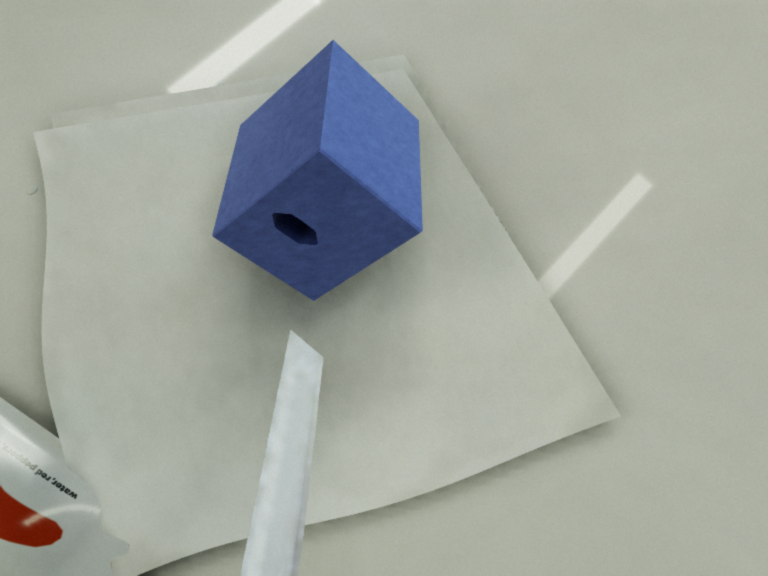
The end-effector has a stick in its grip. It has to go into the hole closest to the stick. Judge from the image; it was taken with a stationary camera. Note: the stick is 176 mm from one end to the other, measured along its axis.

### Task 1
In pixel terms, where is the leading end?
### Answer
(307, 344)
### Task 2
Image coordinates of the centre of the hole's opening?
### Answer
(295, 229)
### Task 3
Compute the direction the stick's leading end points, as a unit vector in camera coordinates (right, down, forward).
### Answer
[-0.01, -0.47, 0.88]
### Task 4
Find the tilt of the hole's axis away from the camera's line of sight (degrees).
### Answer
45°
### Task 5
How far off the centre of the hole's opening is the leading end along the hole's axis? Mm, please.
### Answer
30 mm
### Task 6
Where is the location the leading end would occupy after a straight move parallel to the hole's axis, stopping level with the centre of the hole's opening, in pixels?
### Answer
(319, 230)
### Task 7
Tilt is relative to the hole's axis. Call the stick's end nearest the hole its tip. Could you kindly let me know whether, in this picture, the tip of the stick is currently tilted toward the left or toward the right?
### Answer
The tip is tilted toward the right.
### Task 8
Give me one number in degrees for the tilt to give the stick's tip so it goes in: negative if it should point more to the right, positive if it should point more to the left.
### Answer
+2°
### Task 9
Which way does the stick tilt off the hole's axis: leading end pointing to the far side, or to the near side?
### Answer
far side
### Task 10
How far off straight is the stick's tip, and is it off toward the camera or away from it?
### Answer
21°, away from the camera
